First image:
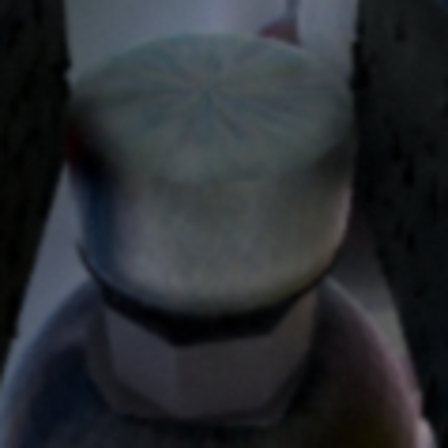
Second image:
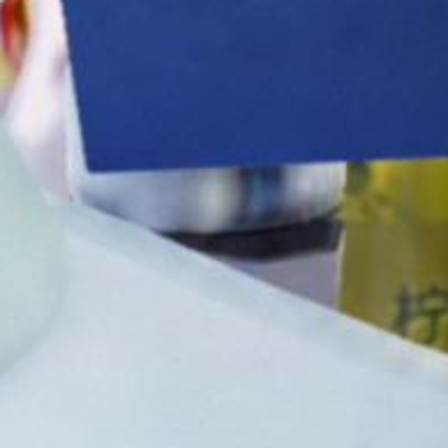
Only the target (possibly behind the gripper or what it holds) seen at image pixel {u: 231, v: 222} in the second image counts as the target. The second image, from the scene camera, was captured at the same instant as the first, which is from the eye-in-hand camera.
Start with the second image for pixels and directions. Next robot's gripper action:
Tilt the grasped part's top 4° right and 2° towards the camera, pivoting on its lower end. Shift the grasped part 3.3 mm right and 1.6 mm towards the camera. Then push it straight on.
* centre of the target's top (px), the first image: (205, 258)
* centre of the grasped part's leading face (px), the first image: (208, 222)
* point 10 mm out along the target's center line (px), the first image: (203, 196)
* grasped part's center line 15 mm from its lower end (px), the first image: (209, 116)
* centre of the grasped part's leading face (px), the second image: (204, 196)
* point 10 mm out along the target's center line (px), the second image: (236, 139)
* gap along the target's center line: 2.3 mm
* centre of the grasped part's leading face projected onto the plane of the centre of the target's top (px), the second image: (203, 215)
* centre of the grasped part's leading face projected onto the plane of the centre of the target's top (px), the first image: (209, 236)
